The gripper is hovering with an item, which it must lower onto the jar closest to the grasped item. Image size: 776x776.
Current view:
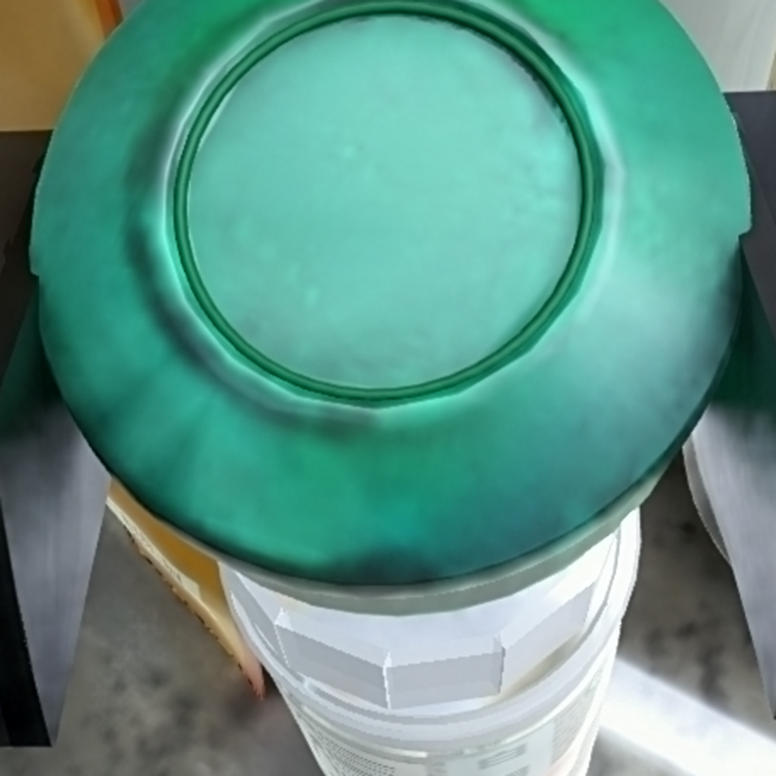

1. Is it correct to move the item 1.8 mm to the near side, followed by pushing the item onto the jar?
No. That move goes the wrong way. Tilt the item's top 7° to the far side, pivoting on its bottom. Move the item 1.8 mm to the far side. Then slide it straight on.

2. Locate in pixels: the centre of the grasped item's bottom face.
x=405, y=300

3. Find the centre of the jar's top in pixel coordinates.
x=413, y=448

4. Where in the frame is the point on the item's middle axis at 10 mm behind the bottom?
x=402, y=246

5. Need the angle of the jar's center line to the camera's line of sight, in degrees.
21

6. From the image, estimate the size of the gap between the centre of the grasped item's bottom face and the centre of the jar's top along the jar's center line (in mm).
31.6

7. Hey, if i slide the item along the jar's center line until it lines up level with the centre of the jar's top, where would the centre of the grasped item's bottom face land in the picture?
x=417, y=469
